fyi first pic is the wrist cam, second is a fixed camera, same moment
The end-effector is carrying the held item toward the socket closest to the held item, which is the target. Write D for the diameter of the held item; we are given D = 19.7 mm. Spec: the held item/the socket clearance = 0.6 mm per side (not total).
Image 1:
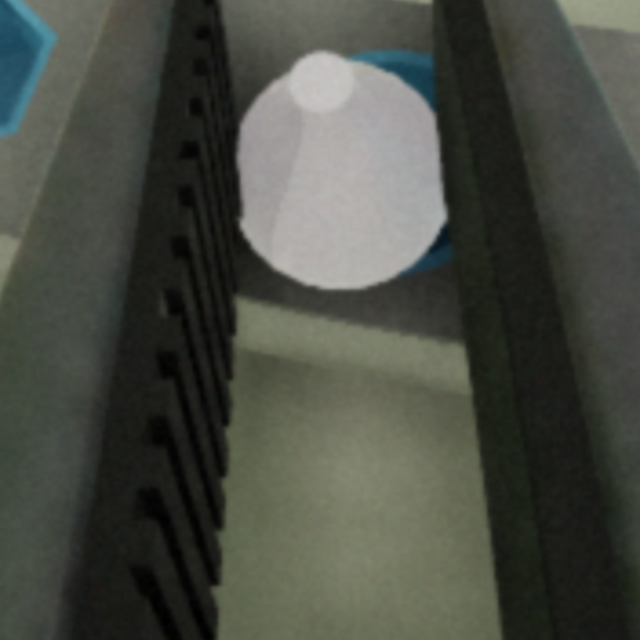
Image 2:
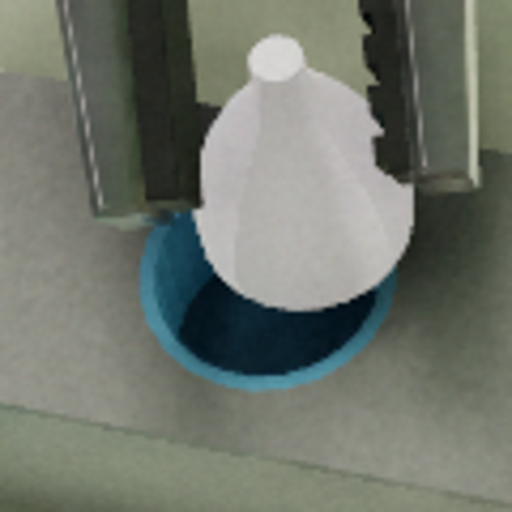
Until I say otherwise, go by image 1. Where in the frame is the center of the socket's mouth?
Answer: (386, 158)
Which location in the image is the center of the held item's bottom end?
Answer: (343, 188)
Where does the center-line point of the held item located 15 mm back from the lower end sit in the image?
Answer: (332, 133)
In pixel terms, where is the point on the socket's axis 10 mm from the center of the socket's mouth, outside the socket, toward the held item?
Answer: (383, 115)
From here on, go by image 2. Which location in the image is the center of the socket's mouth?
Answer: (267, 272)
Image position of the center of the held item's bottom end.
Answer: (306, 218)
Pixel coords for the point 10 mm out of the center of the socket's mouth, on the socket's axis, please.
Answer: (255, 223)
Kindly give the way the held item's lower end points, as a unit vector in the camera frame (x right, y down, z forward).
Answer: [0.21, 0.46, 0.86]
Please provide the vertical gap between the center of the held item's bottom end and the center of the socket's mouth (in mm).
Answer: 2.8
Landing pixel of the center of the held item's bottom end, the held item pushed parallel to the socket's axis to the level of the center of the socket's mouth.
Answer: (309, 232)
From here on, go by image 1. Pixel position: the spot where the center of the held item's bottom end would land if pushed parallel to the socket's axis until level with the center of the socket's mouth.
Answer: (345, 198)
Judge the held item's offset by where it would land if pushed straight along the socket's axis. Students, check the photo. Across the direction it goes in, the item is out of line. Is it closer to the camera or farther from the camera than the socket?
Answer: Closer
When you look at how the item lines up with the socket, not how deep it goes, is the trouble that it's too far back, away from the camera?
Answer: No
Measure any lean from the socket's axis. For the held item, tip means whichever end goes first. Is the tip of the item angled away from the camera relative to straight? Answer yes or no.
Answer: yes
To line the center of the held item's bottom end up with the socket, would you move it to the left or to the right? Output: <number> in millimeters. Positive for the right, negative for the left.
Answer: 4.3
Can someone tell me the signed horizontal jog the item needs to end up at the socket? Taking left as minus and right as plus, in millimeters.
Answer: +4.3 mm
